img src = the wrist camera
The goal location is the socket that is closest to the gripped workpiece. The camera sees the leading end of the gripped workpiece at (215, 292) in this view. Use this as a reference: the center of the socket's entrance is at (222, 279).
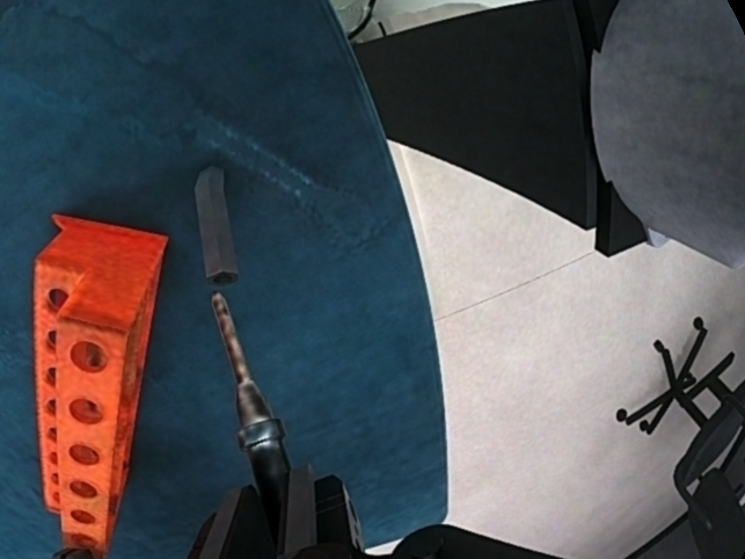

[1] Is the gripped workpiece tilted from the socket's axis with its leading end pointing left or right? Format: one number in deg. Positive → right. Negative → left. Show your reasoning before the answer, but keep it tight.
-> Leading end at (215, 292)
50 mm back along its center line: (261, 434)
If it were straight, that would be at (235, 443)
The difference has a component of 25.8 px right
At about 3.41 px/mm, that's 25.8 / 3.41 = 7.6 mm
Its rear end leans asin(7.6 / 50) = 9° that way, so its leading end points left
Final answer: -9
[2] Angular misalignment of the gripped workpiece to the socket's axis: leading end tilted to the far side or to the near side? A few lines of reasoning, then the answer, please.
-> If it were straight, the gripped workpiece would be seen about 67° from end-on
It's seen about 58° from end-on
Its rear end leans 67 - 58 = 9° to the near side, so its leading end points to the far side
Final answer: Far side
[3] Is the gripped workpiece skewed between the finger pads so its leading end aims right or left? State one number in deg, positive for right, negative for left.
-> 0
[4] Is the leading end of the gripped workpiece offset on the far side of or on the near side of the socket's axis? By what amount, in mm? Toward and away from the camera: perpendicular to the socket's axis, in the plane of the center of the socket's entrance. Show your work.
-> Leading end at (215, 292), socket at (222, 279)
Gap along the axis ≈ 5.1 mm
Pushed straight in, it lands at (213, 278)
Its miss has a component of 1.7 px to the near side
Scale that way ≈ 1.24 px/mm
Offset = 1.7 / 1.24 = 1.4 mm
Final answer: 1.4 mm to the near side
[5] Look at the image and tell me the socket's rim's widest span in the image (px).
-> 20
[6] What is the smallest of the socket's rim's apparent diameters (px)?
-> 8
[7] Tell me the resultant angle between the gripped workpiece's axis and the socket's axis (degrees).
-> 12
